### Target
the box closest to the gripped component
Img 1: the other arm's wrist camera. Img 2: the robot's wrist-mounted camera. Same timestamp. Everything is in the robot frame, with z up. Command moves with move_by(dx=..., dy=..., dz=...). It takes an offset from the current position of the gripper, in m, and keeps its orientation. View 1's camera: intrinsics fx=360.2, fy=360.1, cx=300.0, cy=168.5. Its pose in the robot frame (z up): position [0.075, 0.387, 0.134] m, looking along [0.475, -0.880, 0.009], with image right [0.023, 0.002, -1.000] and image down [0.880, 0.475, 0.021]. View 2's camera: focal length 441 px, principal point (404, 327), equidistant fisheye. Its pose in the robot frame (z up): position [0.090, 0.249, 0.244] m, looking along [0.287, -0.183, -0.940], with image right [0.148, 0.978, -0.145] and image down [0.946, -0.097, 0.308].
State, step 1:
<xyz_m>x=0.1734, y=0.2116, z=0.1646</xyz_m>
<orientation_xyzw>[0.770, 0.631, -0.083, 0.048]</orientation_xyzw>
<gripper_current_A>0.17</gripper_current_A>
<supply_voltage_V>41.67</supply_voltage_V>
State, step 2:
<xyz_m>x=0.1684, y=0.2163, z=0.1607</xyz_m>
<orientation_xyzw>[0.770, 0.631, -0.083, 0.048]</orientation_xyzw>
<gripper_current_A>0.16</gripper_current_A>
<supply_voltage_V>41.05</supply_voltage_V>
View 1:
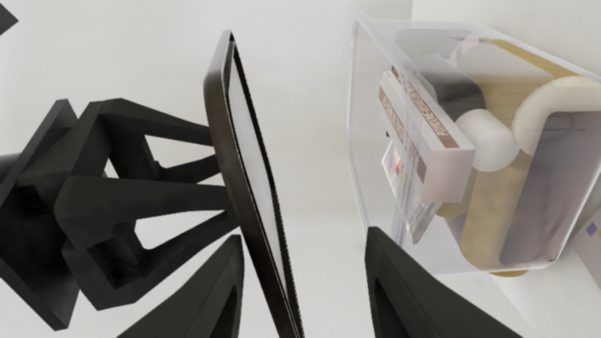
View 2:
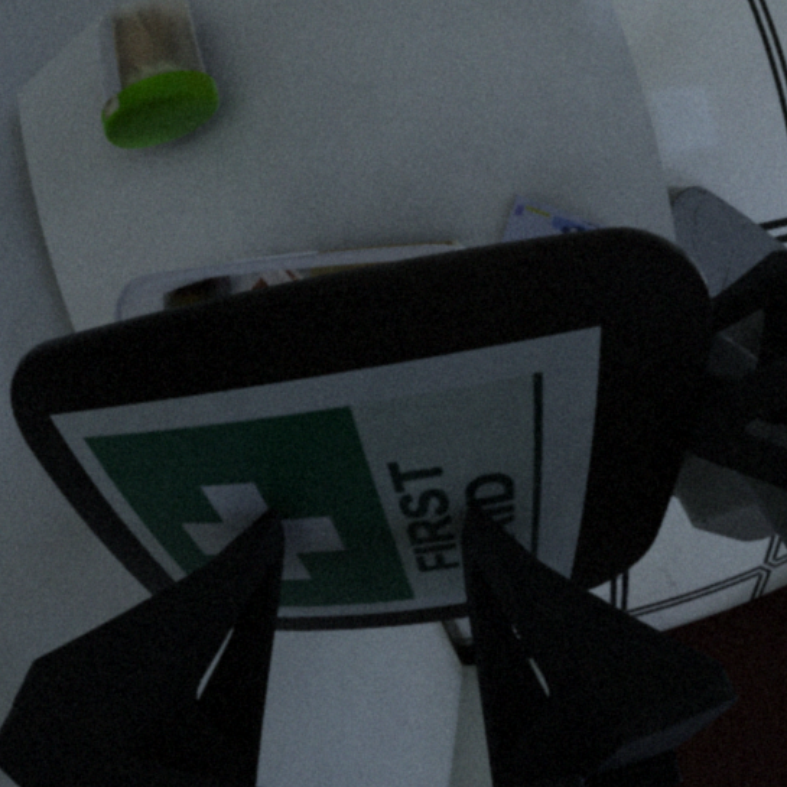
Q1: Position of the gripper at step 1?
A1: x=0.1734, y=0.2116, z=0.1646
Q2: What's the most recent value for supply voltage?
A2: 41.05 V
